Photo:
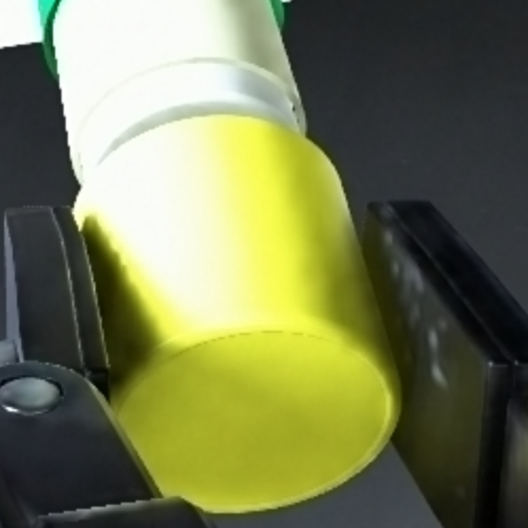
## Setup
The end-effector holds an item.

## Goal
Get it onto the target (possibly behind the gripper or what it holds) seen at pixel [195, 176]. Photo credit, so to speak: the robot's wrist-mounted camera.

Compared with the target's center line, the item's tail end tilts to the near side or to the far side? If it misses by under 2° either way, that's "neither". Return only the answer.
Near side
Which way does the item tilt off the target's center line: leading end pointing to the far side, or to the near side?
Far side
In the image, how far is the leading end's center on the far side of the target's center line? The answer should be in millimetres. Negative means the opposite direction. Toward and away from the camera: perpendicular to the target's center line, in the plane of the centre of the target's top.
3
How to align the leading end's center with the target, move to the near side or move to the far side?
Near side
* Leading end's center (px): [206, 217]
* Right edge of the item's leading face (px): [342, 189]
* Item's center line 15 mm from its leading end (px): [228, 317]
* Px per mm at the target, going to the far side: 6.0
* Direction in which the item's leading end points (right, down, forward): [-0.04, -0.63, 0.77]
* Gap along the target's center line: 4 mm
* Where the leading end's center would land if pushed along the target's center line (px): [201, 193]
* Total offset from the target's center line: 3 mm
